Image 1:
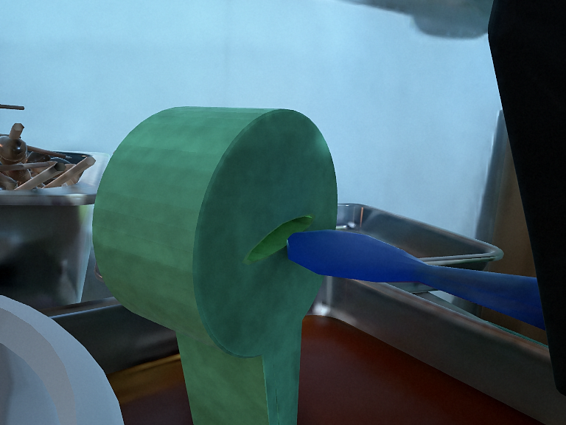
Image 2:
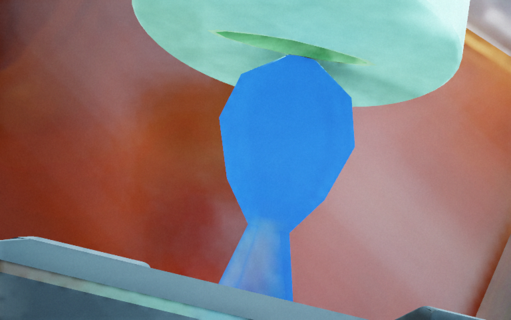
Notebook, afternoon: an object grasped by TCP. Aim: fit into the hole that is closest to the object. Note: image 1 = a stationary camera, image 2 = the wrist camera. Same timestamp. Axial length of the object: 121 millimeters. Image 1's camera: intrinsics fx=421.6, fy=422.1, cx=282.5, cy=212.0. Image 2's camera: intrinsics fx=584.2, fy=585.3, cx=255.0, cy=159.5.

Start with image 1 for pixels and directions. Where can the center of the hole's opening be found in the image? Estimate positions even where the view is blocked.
(283, 235)
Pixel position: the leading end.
(293, 237)
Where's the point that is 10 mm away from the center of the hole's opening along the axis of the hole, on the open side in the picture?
(309, 241)
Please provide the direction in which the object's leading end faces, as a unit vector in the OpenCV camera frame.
[-0.83, -0.19, 0.52]
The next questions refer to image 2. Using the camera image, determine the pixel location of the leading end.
(302, 58)
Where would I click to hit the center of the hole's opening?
(291, 47)
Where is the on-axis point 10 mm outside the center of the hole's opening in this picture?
(283, 84)
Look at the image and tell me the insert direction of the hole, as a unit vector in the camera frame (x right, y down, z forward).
[0.21, -0.95, 0.22]
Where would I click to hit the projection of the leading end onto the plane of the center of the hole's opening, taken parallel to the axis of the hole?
(303, 52)
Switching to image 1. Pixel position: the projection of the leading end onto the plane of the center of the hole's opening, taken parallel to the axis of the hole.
(288, 237)
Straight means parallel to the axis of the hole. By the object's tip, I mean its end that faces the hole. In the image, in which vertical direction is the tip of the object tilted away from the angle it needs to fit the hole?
Up
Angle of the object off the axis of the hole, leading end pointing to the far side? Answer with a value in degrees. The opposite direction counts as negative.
-1
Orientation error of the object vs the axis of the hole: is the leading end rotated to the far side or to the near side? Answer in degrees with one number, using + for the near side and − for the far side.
1
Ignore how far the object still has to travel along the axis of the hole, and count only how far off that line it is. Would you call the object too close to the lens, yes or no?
No
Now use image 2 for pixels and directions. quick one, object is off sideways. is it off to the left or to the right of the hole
to the right
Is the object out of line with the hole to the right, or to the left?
right
